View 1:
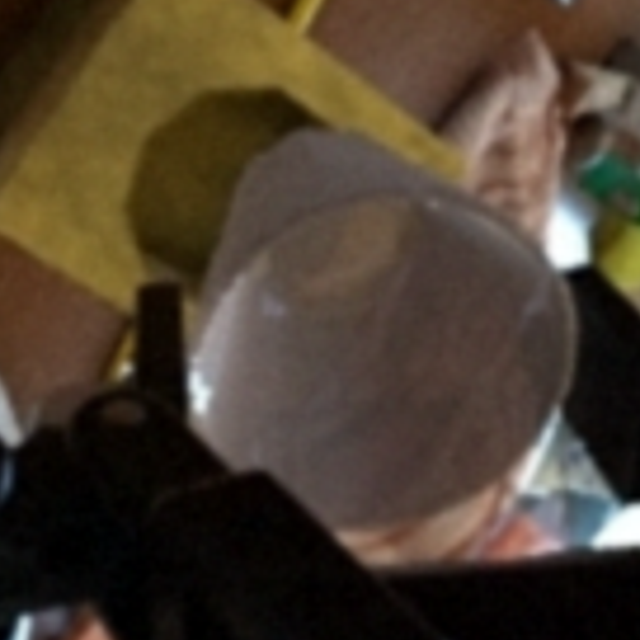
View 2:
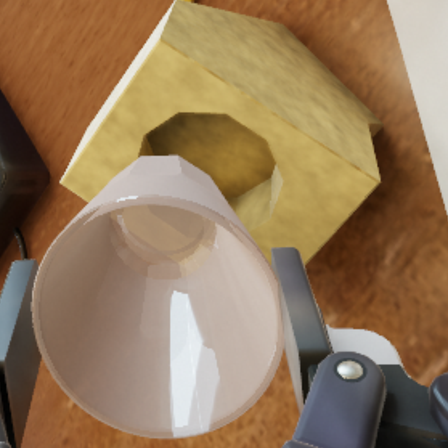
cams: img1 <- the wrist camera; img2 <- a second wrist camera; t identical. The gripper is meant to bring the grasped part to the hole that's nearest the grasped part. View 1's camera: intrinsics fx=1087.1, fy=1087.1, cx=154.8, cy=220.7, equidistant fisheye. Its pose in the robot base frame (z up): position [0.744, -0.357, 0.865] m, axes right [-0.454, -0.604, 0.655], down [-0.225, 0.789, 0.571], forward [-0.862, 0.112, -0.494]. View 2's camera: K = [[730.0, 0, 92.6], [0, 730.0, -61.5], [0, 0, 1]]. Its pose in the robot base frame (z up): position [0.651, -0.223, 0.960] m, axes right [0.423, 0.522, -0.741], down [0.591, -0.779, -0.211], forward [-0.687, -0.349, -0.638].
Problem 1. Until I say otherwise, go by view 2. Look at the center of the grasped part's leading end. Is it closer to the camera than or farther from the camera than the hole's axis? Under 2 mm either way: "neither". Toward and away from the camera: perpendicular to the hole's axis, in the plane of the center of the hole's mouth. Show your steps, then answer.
View 2: leading end at [163, 208], hole at [206, 177]
View 1: leading end at [322, 212], hole at [242, 201]
Let g be the gap along the axis, d the offset away from view 2's camera, and s the offset to the right in view 2
s ≈ -11.0 mm
In view 2 it looks 11.9 mm out along the axis: 0.54 g + 0.84 d + 0.03 s = 11.9
In view 1 it looks 12.0 mm out along the axis: 0.34 g - 0.51 d - 0.79 s = 12.0
Solving: g = 16.1 mm, d = 4.2 mm
Answer: farther
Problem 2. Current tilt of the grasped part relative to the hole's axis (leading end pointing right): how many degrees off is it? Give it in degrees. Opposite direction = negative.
-5
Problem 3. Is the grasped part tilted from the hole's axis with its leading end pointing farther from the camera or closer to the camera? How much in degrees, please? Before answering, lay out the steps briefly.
If it were straight, the grasped part would be seen about 36° from end-on
It's seen about 25° from end-on
Its tail end leans 36 - 25 = 11° closer to the camera, so its leading end points farther from the camera
Answer: 11° farther
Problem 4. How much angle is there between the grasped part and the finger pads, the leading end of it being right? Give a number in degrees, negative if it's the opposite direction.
1
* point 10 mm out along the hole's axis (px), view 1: [254, 214]
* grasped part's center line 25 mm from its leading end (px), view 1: [346, 274]
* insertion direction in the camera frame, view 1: [-0.16, -0.26, 0.95]
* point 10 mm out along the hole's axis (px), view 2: [203, 195]
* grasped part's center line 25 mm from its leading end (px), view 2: [160, 249]
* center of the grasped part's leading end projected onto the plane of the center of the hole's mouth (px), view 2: [170, 179]
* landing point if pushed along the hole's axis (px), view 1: [298, 192]
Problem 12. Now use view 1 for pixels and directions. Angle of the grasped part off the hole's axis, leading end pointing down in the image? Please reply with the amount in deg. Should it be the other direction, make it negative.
-9
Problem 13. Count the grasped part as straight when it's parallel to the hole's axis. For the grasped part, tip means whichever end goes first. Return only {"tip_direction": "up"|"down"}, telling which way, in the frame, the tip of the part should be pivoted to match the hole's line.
{"tip_direction": "down"}
